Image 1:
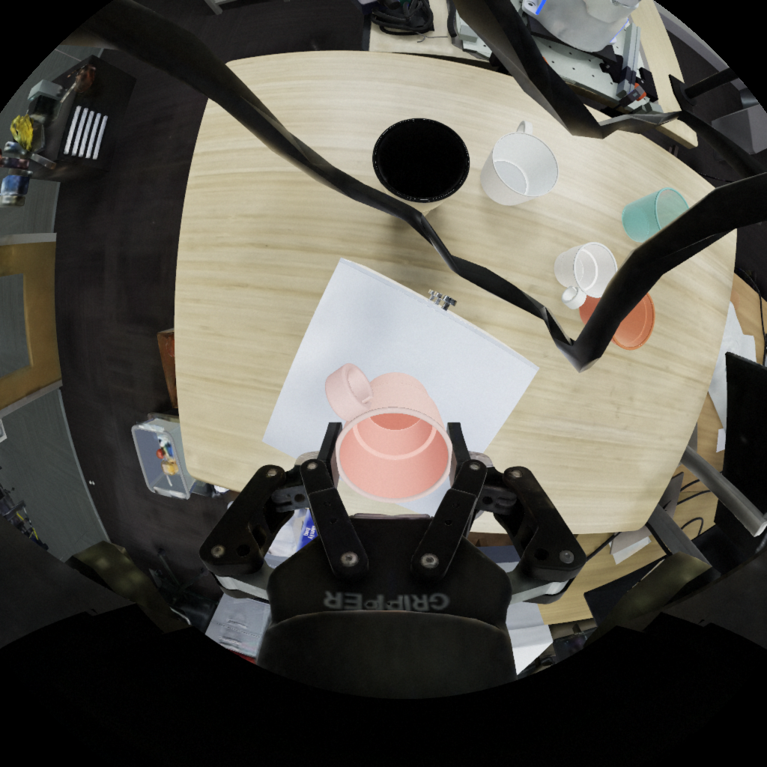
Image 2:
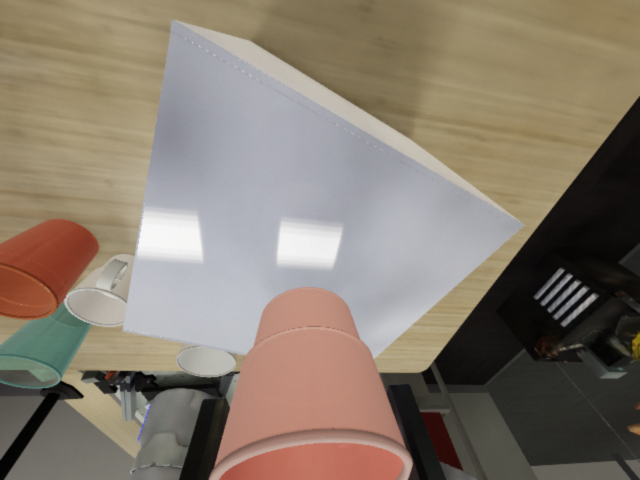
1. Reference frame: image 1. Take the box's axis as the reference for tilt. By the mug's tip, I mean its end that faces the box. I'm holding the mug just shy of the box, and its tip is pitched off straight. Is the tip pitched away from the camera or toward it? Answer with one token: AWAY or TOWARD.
TOWARD

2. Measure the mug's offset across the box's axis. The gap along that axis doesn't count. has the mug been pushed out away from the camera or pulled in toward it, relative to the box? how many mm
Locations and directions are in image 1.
pulled in toward the camera, 10.9 mm

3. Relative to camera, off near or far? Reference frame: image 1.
Near

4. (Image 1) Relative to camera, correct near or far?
Far
